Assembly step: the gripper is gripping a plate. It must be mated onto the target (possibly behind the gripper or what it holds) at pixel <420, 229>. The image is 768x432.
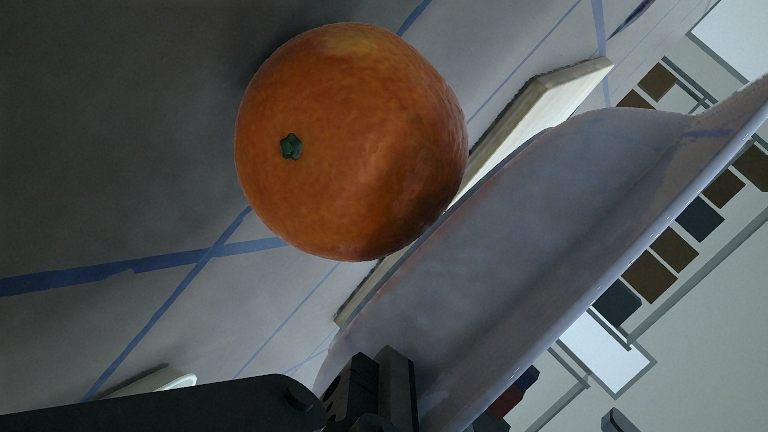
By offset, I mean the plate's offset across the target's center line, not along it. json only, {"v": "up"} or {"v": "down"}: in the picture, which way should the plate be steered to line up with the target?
{"v": "down"}
